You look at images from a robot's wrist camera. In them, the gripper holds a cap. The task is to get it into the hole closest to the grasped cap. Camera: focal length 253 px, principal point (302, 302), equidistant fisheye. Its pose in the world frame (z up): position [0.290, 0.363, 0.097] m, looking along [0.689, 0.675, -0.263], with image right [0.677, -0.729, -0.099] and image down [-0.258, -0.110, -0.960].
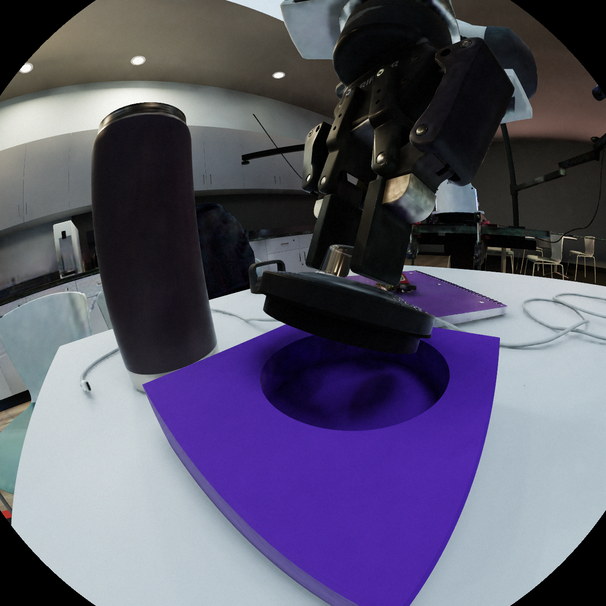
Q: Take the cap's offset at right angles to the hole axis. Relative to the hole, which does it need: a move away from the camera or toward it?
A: toward
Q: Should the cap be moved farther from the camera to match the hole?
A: No
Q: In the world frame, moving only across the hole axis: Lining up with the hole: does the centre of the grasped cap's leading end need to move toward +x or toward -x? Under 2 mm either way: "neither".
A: -x
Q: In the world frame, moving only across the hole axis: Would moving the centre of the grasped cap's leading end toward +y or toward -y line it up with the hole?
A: -y
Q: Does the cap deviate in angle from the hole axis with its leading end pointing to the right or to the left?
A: left
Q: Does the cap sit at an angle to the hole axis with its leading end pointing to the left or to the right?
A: left
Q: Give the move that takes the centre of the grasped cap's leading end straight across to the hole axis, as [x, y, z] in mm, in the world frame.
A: [-3.1, -8.9, 0.0]
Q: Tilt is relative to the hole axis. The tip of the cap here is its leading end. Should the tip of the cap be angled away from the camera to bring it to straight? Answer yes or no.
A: yes
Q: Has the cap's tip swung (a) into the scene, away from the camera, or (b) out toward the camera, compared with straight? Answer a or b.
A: b
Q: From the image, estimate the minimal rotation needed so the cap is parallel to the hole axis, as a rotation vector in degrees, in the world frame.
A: [-8, -21, 0]
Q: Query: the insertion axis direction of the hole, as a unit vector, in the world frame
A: [0.00, 0.00, -1.00]
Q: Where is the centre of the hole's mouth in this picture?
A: (354, 364)
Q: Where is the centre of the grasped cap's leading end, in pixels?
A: (340, 327)
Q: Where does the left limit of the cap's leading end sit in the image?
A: (266, 306)
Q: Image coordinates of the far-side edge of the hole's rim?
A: (351, 329)
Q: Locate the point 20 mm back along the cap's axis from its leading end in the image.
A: (352, 283)
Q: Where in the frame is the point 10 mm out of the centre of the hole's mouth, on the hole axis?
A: (354, 343)
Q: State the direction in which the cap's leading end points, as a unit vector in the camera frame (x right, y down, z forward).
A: [-0.25, 0.97, 0.08]
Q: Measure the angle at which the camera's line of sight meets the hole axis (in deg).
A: 60°
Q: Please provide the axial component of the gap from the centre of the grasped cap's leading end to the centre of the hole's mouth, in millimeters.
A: 14.6 mm
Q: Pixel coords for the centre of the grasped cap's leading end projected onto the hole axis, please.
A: (353, 333)
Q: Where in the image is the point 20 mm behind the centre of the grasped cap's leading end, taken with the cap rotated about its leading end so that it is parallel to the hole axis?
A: (337, 282)
